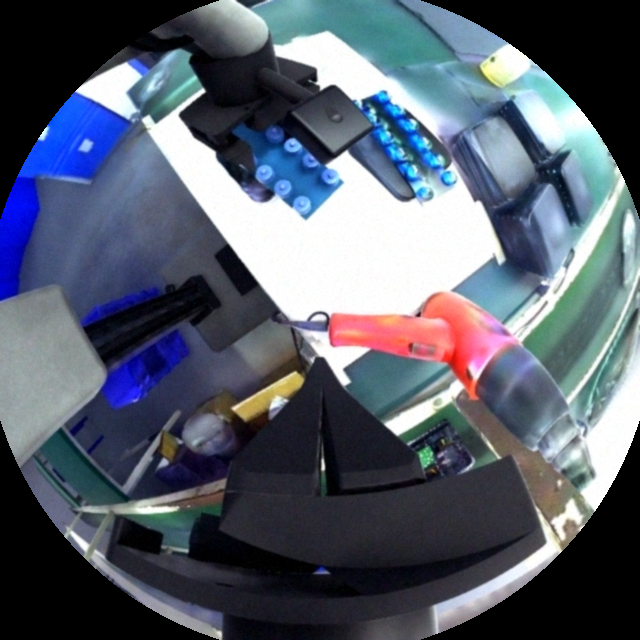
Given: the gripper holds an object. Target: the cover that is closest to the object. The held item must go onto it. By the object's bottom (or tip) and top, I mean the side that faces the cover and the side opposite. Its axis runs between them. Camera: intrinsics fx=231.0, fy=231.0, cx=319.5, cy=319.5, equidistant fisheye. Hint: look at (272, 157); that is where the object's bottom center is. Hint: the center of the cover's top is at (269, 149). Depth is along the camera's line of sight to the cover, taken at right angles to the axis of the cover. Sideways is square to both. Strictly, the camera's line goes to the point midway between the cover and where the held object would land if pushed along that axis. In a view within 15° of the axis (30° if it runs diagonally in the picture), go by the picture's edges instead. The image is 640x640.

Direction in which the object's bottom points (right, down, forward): [-0.03, -0.32, 0.95]

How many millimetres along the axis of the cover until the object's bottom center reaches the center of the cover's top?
Hard to tell from this far: about 0 to 27 mm. A closer look would help.
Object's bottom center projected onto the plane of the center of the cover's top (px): (274, 162)

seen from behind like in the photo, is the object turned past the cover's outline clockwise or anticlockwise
anticlockwise

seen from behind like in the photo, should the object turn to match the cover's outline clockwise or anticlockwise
clockwise

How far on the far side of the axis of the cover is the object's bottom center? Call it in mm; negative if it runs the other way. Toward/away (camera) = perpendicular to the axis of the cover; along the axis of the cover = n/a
-21.4

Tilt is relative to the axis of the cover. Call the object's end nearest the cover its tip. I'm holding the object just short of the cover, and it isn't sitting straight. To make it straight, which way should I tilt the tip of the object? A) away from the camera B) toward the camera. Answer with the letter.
B

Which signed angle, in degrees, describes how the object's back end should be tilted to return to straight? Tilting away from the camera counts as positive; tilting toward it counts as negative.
+2.1°
